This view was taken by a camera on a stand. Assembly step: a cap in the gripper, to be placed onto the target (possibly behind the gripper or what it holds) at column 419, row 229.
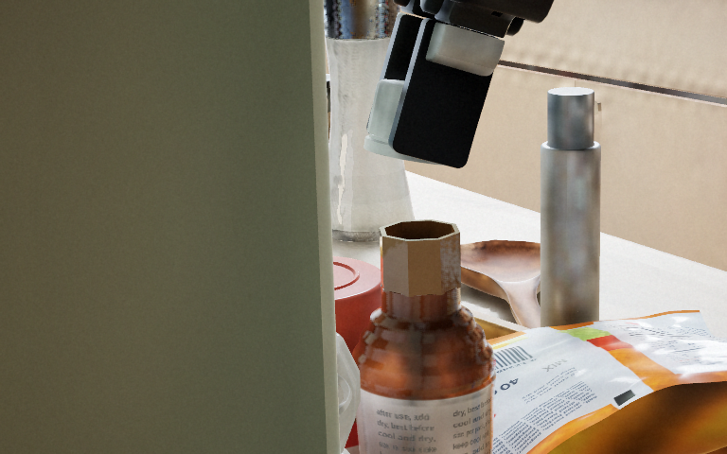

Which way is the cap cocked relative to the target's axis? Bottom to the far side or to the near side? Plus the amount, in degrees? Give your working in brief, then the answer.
If it were straight, the cap would be seen about 77° from end-on
It's seen about 84° from end-on
Its top leans 84 - 77 = 7° to the far side, so its bottom points to the near side
Final answer: Near side, 7°

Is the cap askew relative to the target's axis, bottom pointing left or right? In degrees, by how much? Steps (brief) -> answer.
Bottom at [414, 156]
10 mm back along its center line: [420, 121]
If it were straight, that would be at [413, 122]
The difference has a component of 6.4 px right
At about 3.52 px/mm, that's 6.4 / 3.52 = 1.8 mm
Its top leans asin(1.8 / 10) = 10° that way, so its bottom points left
Final answer: Left, 10°

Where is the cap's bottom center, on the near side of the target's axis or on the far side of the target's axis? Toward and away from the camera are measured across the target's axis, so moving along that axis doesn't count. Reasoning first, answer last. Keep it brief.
Bottom at [414, 156], target at [419, 229]
Gap along the axis ≈ 22.3 mm
Pushed straight on, it lands at [416, 231]
Its miss has a component of 1.7 px to the near side
Scale that way ≈ 0.92 px/mm
Offset = 1.7 / 0.92 = 1.8 mm
Final answer: Near side
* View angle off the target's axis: 75°
